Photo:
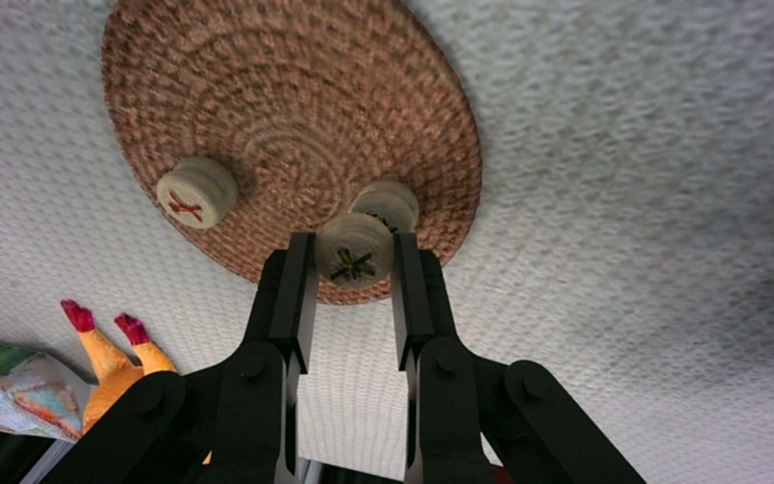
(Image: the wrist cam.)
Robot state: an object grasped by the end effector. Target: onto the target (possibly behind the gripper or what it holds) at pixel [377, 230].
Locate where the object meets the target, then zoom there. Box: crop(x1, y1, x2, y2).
crop(260, 140, 440, 320)
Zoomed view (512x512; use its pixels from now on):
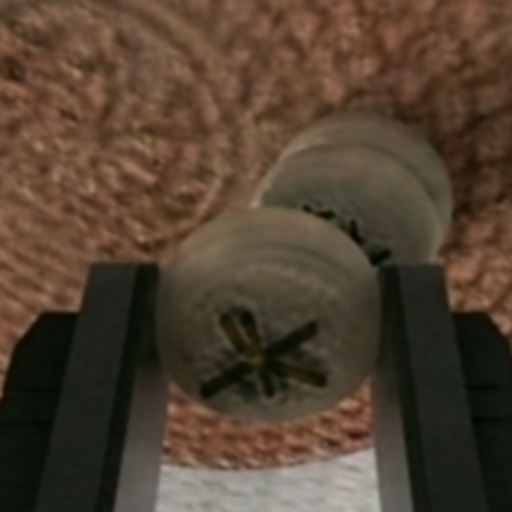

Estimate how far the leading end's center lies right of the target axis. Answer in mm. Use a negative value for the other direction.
-6.0

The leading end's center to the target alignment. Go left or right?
Right

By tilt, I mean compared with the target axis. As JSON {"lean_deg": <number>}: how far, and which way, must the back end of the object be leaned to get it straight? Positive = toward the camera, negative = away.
{"lean_deg": -13}

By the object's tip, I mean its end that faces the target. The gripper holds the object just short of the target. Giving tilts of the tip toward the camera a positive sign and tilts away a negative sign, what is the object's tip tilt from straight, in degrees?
-13°

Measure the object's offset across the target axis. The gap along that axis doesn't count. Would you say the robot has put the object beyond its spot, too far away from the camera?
No

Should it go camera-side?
No.

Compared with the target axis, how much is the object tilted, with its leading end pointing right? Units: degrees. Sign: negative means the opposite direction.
-10

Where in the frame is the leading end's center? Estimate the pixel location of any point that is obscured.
(270, 298)

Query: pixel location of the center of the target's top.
(335, 256)

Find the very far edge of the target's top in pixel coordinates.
(312, 320)

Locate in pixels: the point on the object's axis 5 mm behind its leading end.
(269, 321)

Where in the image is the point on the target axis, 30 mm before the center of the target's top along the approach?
(282, 427)

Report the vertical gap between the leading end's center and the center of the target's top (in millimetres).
14.2

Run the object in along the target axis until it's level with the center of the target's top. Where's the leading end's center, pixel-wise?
(296, 227)
